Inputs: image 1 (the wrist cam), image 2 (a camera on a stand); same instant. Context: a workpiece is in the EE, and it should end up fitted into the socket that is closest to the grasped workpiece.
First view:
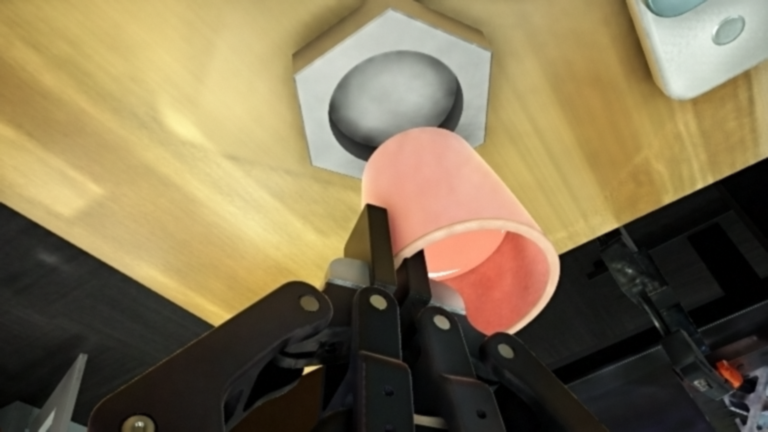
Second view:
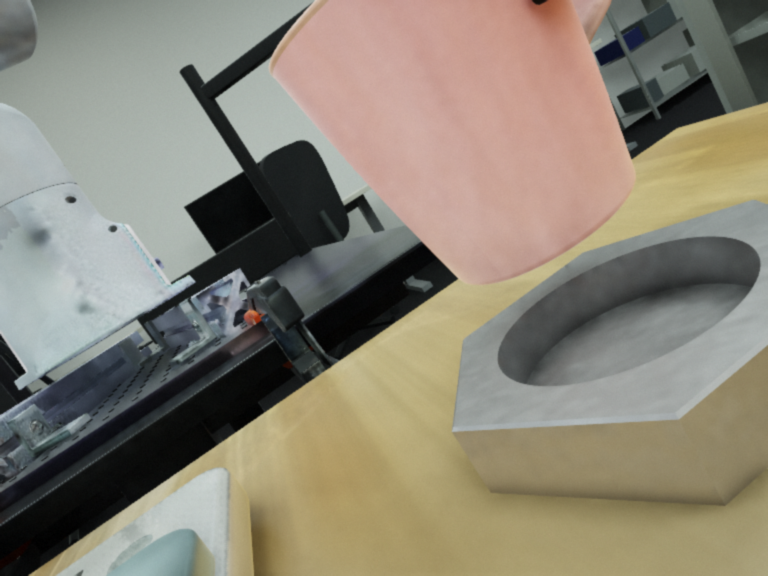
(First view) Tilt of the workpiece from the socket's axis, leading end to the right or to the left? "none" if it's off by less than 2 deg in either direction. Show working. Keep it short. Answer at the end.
Leading end at (418, 175)
50 mm back along its center line: (452, 260)
If it were straight, that would be at (443, 269)
The difference has a component of 10.1 px to the right
At about 2.91 px/mm, that's 10.1 / 2.91 = 3.5 mm
Its rear end leans asin(3.5 / 50) = 4° that way, so its leading end points to the left
Answer: left
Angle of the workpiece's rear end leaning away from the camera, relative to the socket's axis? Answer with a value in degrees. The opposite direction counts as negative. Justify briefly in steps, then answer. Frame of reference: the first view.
Leading end at (418, 175)
50 mm back along its center line: (452, 260)
If it were straight, that would be at (443, 269)
The difference has a component of 5.6 px nearer to the camera
At about 1.8 px/mm, that's 5.6 / 1.8 = 3.1 mm
Its rear end leans asin(3.1 / 50) = 4° that way, so its leading end points further from the camera
Answer: -4
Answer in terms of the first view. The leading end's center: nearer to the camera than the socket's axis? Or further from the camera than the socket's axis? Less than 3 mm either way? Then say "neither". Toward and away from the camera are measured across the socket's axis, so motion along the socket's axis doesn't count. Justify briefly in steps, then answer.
The first view: leading end at (418, 175), socket at (396, 112)
The second view: leading end at (543, 228), socket at (613, 305)
Let g be the gap along the axis, d the offset away from the first view's camera, and s the offset to the right in the first view
s ≈ 2.1 mm
In the first view it looks 26.6 mm out along the axis: 0.59 g + 0.81 d - 0.01 s = 26.6
In the second view it looks 23.6 mm out along the axis: 0.92 g + 0.39 d - 0.07 s = 23.6
Solving: g = 17.2 mm, d = 20.3 mm
Answer: further
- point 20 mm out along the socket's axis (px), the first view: (404, 142)
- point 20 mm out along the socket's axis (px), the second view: (570, 225)
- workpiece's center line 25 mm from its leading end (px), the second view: (488, 142)
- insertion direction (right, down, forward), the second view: [0.52, 0.83, 0.19]
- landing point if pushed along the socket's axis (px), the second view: (575, 287)
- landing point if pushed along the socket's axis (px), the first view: (411, 148)
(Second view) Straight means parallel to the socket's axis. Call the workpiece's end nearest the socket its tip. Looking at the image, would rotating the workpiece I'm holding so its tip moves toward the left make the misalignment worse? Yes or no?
No
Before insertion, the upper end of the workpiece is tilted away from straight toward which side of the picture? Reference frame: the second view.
Left
